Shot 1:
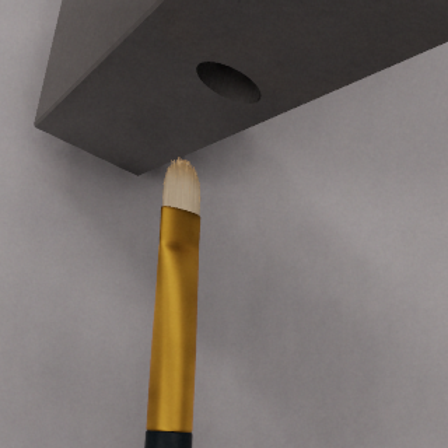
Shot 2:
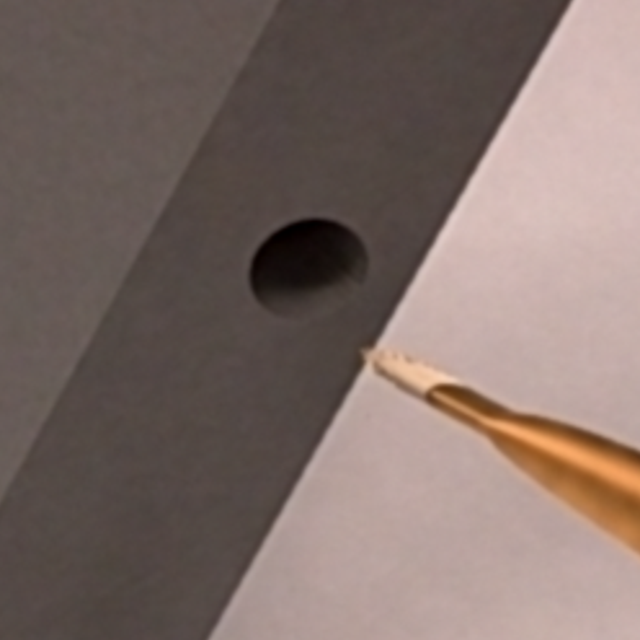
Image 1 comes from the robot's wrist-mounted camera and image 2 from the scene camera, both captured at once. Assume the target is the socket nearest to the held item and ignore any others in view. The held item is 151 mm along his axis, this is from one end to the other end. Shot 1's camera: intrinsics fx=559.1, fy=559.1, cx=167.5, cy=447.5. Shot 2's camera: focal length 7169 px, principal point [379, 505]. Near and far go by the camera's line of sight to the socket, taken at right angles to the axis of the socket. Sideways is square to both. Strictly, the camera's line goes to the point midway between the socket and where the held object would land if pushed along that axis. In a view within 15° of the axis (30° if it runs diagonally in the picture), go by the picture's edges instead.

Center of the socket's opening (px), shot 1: [229, 83]
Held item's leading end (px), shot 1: [184, 158]
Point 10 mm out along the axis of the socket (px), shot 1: [211, 149]
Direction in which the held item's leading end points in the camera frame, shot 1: [0.05, -1.00, -0.05]
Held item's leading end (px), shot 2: [370, 354]
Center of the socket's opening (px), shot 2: [309, 269]
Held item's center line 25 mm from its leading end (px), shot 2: [631, 495]
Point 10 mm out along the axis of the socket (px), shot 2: [385, 340]
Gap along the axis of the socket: 0.0131 m
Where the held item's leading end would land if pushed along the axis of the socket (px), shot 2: [269, 260]
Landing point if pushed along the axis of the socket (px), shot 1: [207, 70]
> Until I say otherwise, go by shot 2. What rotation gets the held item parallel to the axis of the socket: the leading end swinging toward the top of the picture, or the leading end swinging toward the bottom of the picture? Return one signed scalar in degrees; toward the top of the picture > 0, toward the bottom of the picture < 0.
12
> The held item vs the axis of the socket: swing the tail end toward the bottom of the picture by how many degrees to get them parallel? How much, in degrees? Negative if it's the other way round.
12
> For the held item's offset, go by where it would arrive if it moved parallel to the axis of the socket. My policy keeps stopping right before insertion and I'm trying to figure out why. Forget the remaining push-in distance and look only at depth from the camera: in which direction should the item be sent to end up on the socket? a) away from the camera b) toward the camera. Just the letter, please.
a
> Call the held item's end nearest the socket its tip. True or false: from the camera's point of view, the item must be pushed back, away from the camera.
True
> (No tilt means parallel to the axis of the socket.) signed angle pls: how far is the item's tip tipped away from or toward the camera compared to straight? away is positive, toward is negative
-5°
